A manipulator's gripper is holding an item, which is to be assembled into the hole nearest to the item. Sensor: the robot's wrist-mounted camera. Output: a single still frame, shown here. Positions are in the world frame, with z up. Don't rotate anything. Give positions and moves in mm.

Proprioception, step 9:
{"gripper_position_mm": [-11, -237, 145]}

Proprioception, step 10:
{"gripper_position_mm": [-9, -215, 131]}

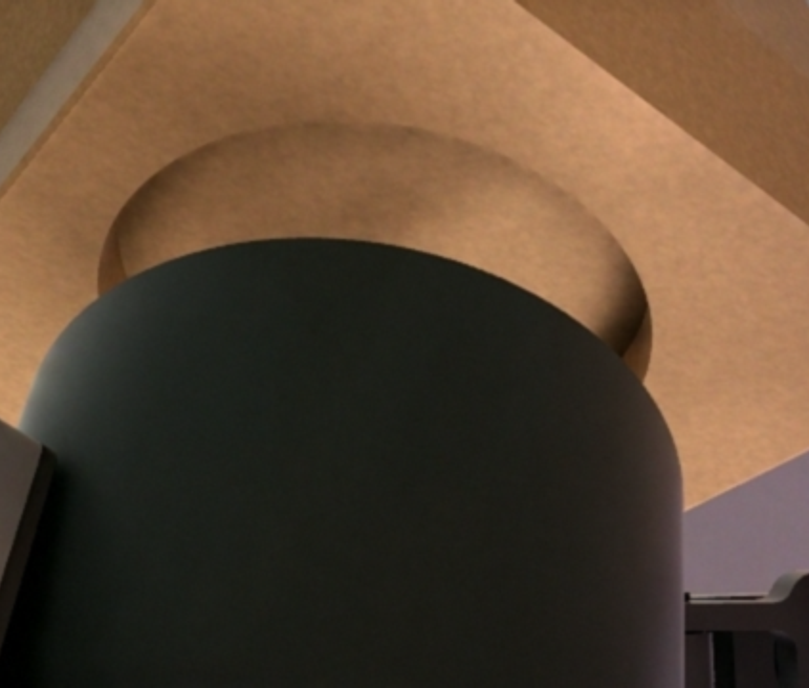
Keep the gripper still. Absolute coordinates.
[-9, -215, 131]

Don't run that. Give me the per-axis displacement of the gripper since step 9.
[2, 22, -14]
